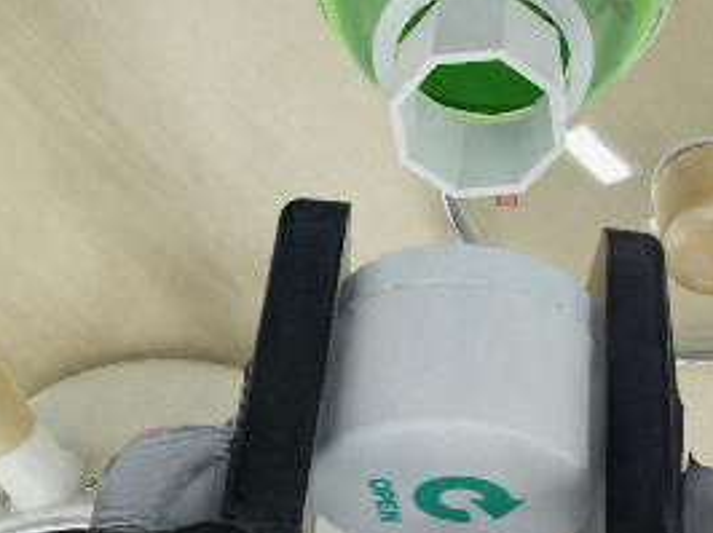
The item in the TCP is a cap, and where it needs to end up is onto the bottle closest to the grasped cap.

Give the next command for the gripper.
Tilt the cap's tail end 17° closer to the camera, pivoting on its leading end. Then slide it straight on.
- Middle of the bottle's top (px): [478, 127]
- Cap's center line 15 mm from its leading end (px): [455, 448]
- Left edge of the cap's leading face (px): [329, 311]
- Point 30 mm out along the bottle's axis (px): [466, 265]
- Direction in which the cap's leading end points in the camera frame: [0.04, -0.72, 0.69]
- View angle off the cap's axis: 57°
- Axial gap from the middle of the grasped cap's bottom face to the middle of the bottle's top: 39 mm
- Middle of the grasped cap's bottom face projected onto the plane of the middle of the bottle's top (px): [481, 131]
